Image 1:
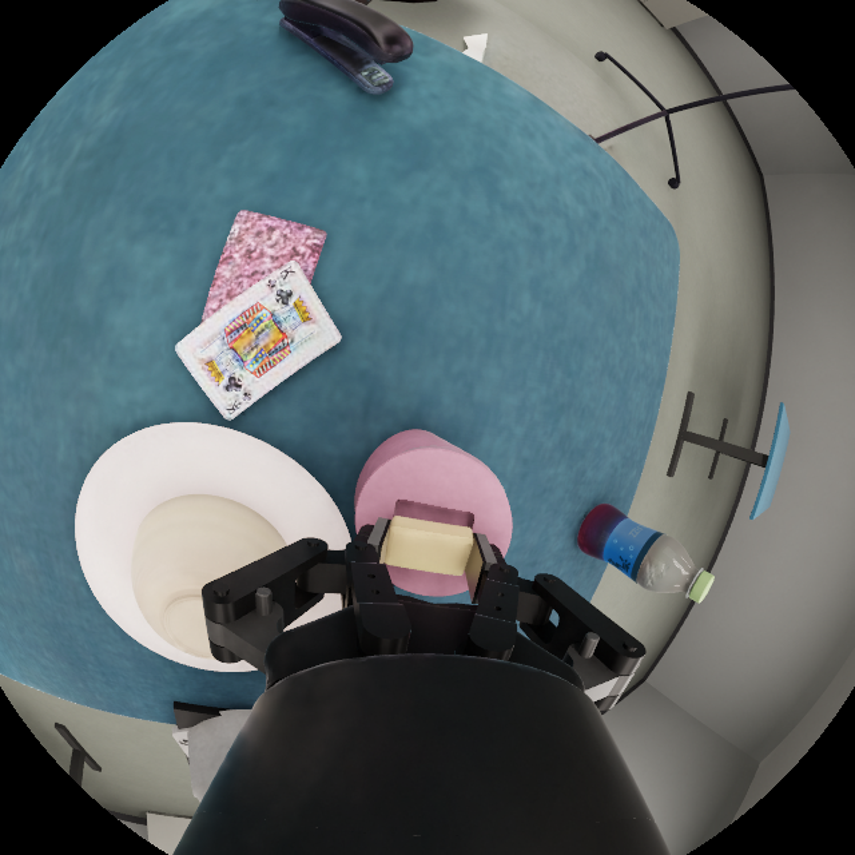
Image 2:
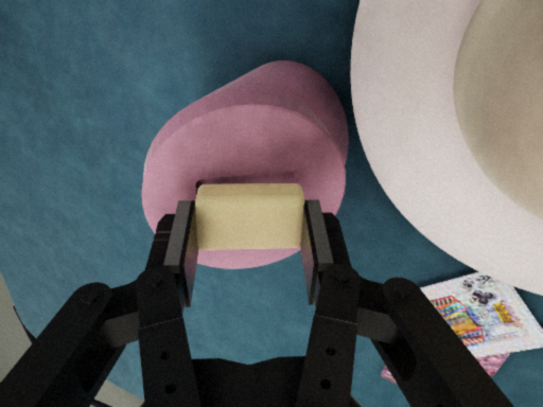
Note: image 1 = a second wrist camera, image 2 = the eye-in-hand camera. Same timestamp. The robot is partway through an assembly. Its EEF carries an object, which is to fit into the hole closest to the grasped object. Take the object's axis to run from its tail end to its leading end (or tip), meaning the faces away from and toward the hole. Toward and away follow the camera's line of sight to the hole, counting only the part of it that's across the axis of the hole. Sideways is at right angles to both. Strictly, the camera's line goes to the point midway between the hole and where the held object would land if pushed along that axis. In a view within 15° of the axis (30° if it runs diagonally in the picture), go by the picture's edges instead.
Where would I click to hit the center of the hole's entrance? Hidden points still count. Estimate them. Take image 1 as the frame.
[431, 528]

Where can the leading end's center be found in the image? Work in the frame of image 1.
[428, 538]

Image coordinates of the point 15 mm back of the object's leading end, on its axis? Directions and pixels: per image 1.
[427, 554]

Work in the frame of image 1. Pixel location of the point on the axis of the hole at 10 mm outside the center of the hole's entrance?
[428, 534]

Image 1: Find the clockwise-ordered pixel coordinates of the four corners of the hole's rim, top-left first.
[395, 497], [475, 513], [466, 556], [389, 541]

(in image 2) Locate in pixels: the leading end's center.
[249, 207]

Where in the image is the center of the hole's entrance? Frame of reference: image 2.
[248, 199]

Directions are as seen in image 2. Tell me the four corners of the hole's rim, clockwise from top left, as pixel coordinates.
[193, 180], [299, 169], [296, 216], [199, 228]

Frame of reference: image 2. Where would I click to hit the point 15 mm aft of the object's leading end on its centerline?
[249, 225]

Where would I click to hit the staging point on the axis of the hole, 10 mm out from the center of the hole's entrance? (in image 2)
[251, 213]

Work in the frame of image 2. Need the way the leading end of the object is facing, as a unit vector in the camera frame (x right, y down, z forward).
[-0.05, -0.48, 0.88]

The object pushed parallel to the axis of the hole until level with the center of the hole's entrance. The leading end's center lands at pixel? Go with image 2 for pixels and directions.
[246, 194]

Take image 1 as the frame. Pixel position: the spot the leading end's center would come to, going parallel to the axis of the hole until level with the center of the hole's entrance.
[431, 532]

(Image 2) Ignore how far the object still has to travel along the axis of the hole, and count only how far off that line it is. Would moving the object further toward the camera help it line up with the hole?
No

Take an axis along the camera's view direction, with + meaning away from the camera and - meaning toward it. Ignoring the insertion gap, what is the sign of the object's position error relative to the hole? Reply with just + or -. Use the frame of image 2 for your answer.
-

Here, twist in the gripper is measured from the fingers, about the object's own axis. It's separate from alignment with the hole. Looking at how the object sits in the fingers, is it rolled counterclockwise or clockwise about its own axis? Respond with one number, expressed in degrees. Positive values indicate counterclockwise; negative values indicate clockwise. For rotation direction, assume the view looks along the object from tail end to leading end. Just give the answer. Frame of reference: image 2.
0

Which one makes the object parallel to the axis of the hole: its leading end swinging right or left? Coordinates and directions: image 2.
left

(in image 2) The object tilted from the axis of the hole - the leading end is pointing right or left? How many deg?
right, 6 deg

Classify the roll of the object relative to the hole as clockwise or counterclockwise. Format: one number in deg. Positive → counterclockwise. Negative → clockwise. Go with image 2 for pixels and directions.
-1

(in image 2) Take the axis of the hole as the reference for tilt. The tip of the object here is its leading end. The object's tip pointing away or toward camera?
away

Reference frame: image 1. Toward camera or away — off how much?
2.8 mm away from the camera.

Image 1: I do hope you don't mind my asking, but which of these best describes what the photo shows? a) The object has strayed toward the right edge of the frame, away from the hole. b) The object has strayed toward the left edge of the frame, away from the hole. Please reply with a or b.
a
